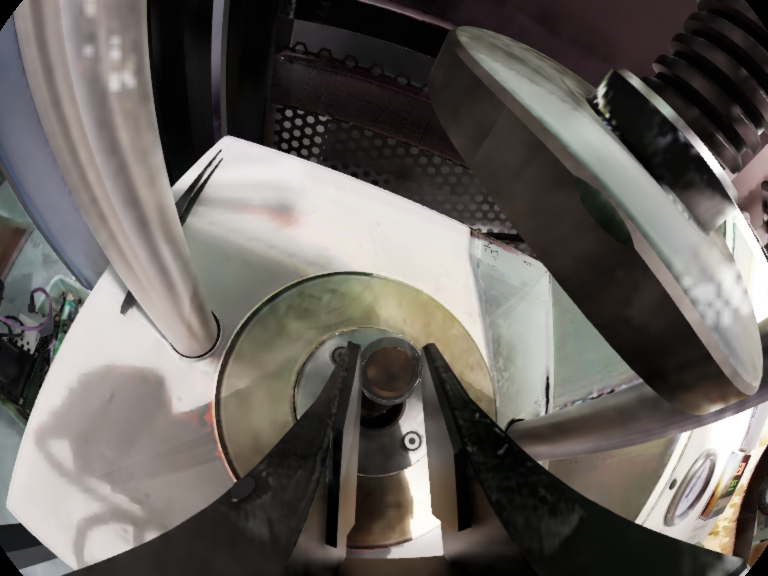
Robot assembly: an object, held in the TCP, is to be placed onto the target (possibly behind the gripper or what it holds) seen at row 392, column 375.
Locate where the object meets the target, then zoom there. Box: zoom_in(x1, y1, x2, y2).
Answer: zoom_in(350, 320, 460, 430)
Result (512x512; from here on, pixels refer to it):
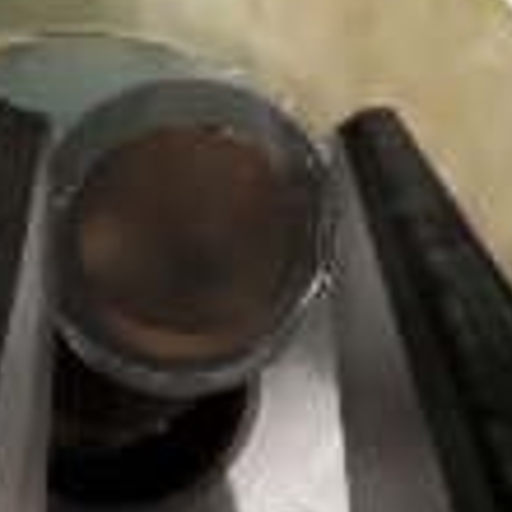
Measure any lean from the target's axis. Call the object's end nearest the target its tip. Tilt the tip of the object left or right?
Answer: Left
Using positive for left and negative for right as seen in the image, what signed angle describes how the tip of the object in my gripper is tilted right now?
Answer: -16°
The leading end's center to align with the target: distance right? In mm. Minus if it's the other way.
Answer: -4.3
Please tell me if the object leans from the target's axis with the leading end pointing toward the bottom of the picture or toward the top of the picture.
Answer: up
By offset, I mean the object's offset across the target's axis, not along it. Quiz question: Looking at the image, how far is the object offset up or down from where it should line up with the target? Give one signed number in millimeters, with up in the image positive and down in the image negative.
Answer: +6.3 mm
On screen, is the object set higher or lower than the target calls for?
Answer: higher
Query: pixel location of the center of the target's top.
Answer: (116, 338)
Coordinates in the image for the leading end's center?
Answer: (180, 261)
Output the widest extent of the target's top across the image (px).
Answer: 203 px
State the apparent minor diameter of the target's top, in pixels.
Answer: 189 px
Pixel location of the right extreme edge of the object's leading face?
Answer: (318, 263)
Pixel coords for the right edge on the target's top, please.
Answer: (214, 344)
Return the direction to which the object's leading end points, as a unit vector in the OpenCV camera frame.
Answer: [-0.01, 0.45, 0.89]
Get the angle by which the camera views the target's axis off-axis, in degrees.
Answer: 19°
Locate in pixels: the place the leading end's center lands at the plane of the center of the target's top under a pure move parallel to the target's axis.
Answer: (162, 275)
